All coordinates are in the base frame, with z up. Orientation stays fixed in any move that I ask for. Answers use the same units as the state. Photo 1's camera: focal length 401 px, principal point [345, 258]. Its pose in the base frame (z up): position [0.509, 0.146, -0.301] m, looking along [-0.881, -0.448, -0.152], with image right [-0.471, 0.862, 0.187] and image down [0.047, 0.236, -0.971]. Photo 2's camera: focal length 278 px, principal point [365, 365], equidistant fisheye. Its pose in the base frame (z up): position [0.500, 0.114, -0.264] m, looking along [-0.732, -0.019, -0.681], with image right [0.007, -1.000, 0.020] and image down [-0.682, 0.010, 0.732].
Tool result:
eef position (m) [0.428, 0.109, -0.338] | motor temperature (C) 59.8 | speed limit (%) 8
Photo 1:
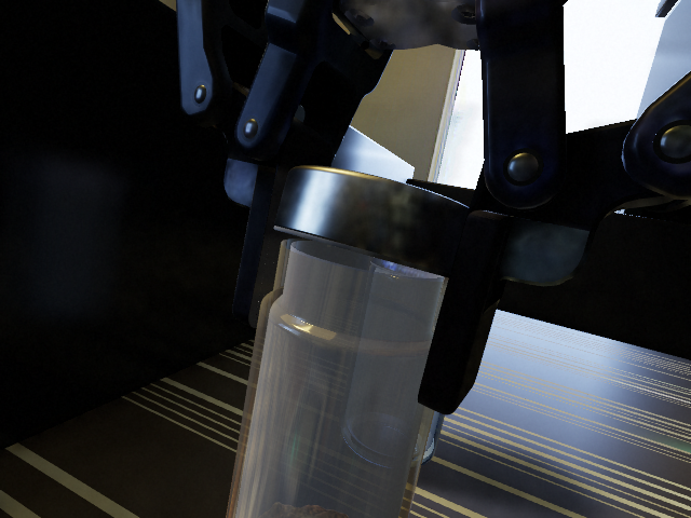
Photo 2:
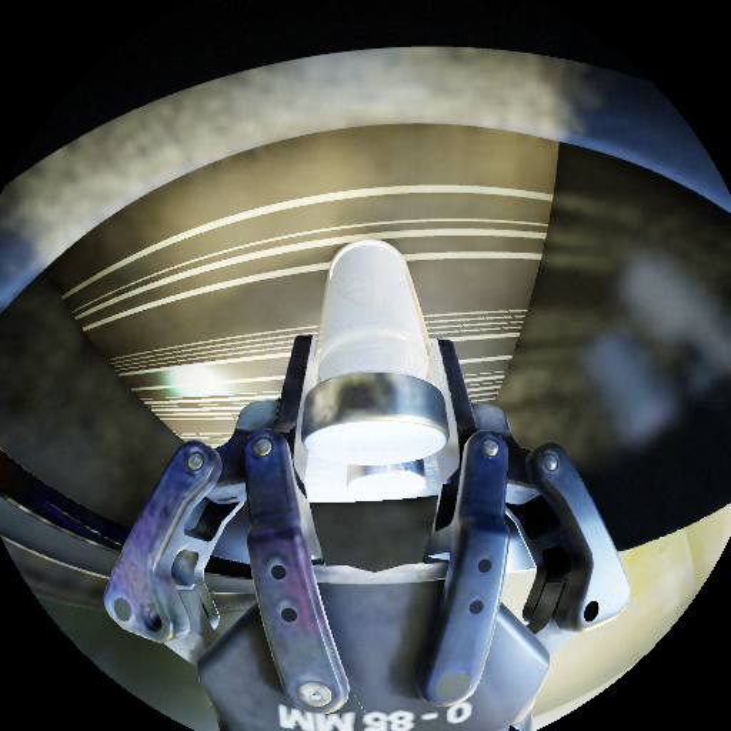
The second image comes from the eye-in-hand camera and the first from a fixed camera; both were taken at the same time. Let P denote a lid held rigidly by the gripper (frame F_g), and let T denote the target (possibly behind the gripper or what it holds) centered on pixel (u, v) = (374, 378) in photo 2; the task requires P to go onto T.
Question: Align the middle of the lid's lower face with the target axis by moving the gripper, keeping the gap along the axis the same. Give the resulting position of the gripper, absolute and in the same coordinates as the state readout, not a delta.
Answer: [0.428, 0.109, -0.338]
